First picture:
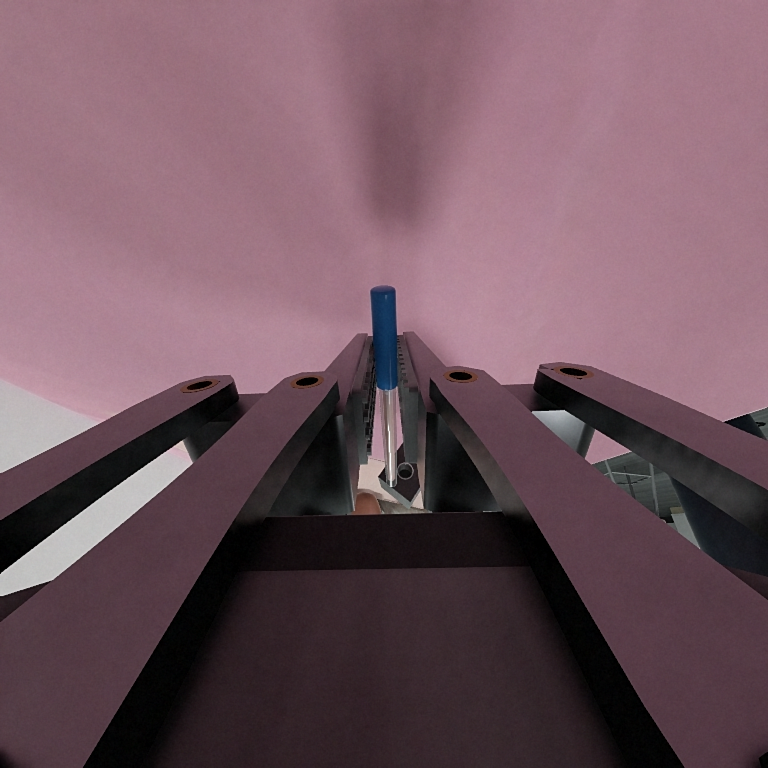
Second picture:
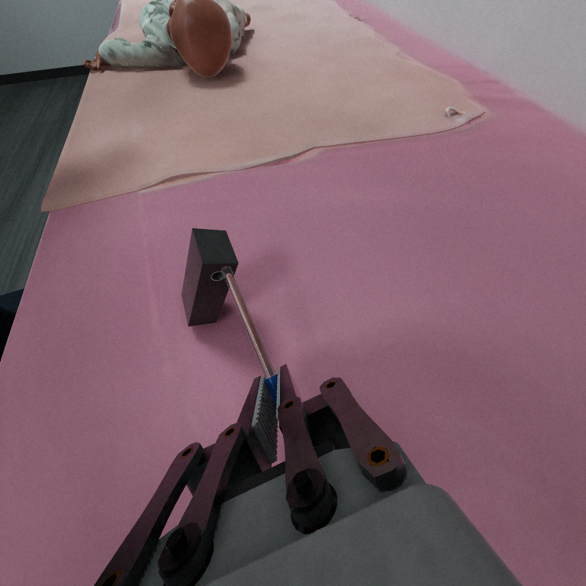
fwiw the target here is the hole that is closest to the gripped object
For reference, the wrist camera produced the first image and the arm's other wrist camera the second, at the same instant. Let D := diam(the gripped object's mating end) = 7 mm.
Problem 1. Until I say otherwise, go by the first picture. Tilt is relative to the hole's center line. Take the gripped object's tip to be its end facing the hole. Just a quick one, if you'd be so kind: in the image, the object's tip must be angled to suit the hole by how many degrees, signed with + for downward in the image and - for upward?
-18°
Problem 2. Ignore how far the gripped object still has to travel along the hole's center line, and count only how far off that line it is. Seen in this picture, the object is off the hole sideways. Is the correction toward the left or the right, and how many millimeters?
Toward the right, 9.2 mm
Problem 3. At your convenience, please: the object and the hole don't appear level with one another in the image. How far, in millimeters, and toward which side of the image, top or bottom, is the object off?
Toward the bottom, 8.1 mm
